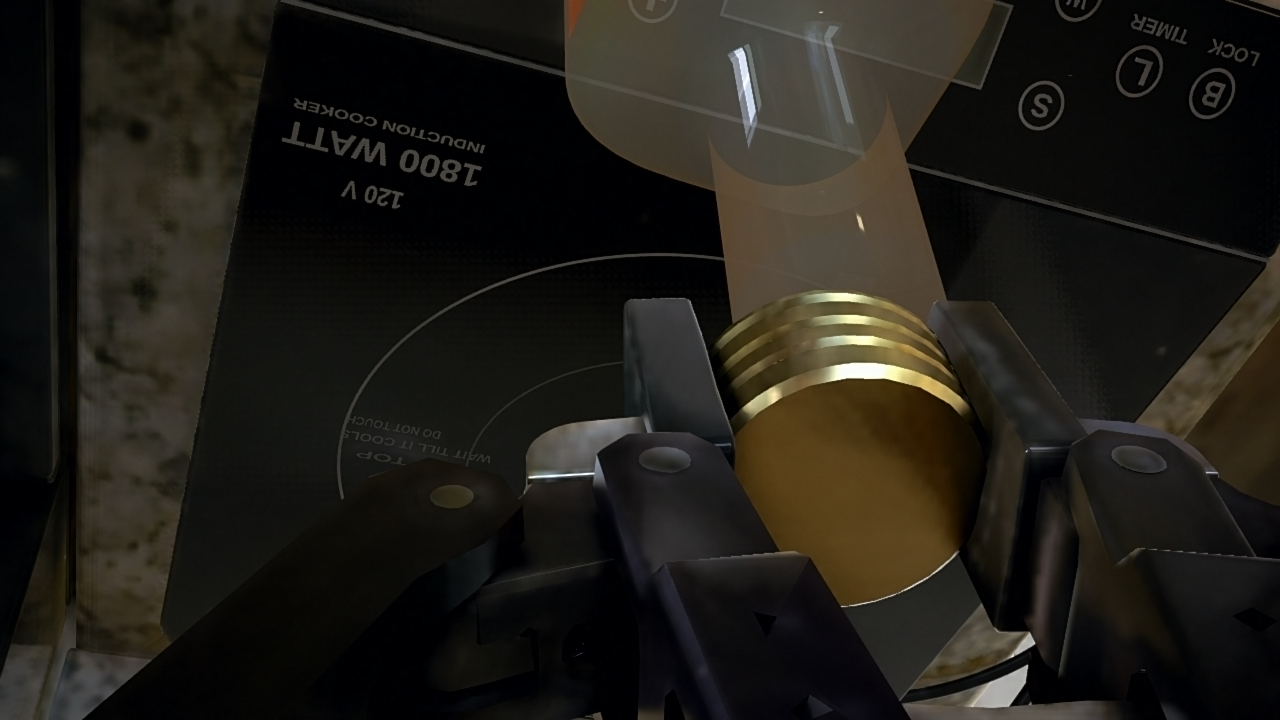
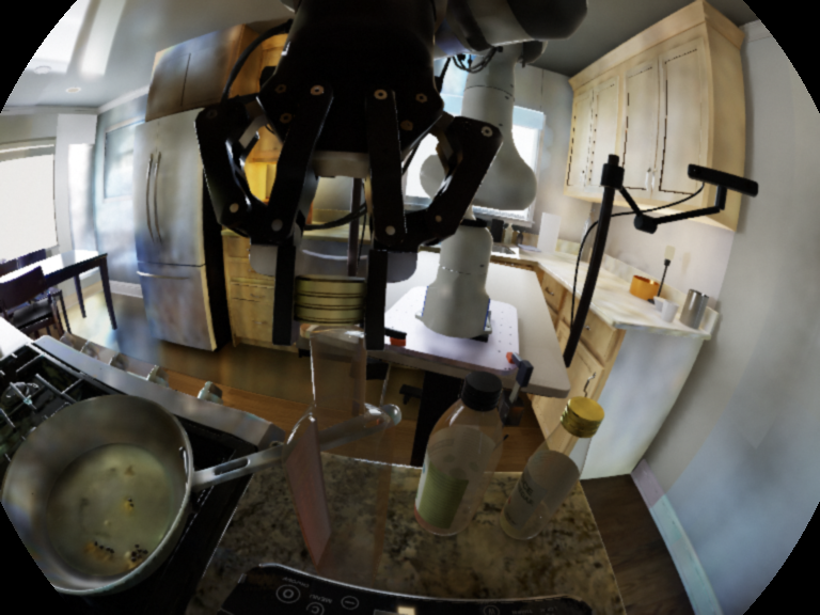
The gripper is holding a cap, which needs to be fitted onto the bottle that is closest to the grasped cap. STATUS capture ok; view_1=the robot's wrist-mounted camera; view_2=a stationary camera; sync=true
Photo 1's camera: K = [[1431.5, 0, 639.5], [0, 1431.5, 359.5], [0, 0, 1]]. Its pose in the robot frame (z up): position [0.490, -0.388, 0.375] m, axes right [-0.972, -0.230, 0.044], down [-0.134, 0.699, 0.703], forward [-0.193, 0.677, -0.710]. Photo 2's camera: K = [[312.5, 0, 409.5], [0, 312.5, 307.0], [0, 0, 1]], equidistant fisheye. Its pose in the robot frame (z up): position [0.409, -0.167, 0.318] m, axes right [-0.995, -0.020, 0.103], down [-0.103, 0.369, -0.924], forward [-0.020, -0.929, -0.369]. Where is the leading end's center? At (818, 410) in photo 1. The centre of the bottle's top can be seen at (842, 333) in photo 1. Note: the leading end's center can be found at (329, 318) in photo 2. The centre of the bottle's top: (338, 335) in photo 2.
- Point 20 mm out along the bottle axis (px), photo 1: (869, 464)
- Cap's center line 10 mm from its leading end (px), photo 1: (835, 461)
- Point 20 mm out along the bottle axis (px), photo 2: (339, 290)
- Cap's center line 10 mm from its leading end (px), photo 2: (330, 293)
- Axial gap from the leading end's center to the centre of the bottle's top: 9 mm
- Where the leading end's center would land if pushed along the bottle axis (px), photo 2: (329, 338)
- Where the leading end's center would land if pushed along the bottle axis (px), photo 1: (808, 353)
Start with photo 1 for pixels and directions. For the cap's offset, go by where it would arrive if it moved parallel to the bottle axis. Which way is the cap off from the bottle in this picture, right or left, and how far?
Left, 4 mm
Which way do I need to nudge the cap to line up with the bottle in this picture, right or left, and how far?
Right, 4 mm
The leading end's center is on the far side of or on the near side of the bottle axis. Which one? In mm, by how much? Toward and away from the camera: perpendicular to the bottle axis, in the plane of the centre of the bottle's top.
2 mm to the far side
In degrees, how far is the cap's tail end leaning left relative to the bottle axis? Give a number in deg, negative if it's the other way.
-4
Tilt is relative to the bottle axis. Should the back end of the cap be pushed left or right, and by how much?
Left, 4°
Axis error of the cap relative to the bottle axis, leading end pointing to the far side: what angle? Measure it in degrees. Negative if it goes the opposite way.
+13
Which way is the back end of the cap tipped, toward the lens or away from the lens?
Toward the lens
